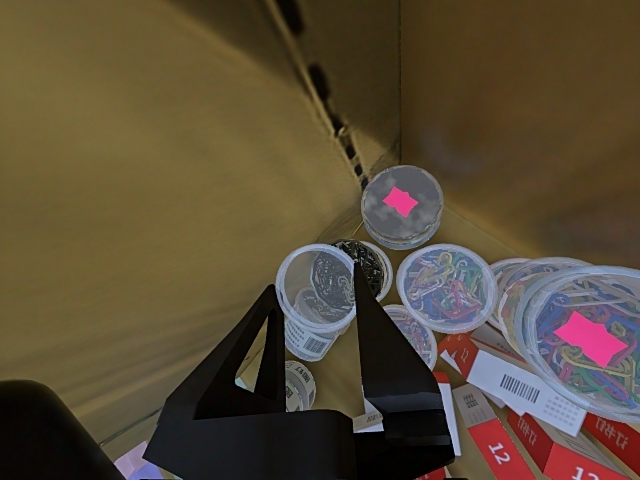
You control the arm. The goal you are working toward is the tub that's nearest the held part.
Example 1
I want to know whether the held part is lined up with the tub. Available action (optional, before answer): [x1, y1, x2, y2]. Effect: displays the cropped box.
[190, 190, 400, 400]
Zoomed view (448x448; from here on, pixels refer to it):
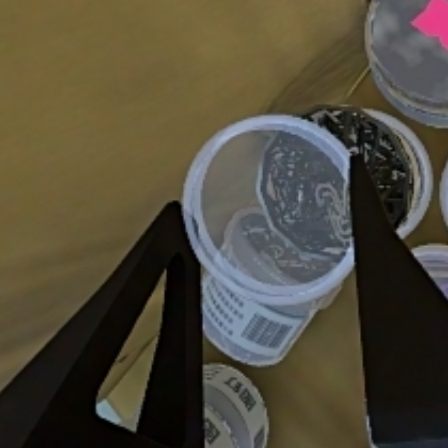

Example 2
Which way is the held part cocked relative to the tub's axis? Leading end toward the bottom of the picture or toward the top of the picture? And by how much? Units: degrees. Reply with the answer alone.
10.3 degrees up

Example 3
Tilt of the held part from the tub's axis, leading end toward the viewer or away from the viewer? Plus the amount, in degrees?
2.1 degrees away

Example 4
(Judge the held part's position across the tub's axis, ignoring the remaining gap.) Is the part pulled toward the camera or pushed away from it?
pushed

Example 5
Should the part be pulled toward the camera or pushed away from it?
pulled
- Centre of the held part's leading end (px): [276, 205]
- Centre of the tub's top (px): [329, 181]
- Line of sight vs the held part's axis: 20.8 degrees
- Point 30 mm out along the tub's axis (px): [301, 185]
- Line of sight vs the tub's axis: 13.5 degrees
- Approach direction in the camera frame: [0.33, 0.11, 0.94]
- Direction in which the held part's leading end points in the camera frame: [0.26, -0.06, 0.96]

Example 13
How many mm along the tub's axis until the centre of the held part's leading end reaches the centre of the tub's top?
Hard to tell when looking along the axis: probably 0 to 16 mm. A look from the side would help.
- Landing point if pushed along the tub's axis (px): [284, 203]
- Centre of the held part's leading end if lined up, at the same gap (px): [323, 182]
